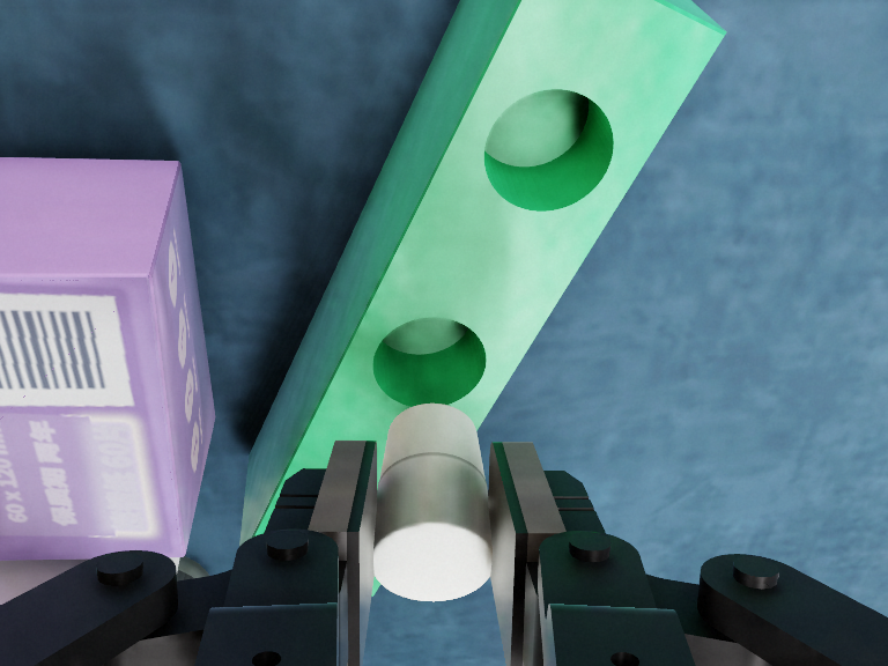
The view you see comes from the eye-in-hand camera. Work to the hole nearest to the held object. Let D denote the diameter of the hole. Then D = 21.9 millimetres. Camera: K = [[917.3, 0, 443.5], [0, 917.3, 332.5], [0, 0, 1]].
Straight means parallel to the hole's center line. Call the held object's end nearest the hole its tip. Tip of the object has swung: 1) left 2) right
2
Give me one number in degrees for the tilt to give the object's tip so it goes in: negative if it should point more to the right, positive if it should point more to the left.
+5.4°
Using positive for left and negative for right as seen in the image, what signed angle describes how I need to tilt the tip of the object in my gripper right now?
5.4°
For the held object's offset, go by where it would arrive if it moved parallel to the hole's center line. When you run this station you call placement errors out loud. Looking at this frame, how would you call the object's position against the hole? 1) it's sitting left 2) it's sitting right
1
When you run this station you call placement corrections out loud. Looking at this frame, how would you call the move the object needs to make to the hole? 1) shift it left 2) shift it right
2
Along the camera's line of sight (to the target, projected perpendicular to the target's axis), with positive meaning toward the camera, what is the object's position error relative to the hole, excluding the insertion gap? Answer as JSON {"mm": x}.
{"mm": -8}
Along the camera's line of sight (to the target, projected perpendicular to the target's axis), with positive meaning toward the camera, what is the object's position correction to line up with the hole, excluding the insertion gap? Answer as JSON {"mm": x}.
{"mm": 8}
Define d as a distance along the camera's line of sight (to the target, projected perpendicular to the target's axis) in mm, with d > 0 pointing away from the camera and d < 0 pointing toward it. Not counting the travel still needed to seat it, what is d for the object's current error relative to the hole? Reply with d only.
8
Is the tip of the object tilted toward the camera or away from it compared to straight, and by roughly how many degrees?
Toward the camera, 2.3°
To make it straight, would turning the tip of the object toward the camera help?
No
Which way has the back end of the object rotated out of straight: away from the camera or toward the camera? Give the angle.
Away from the camera, 2.3°
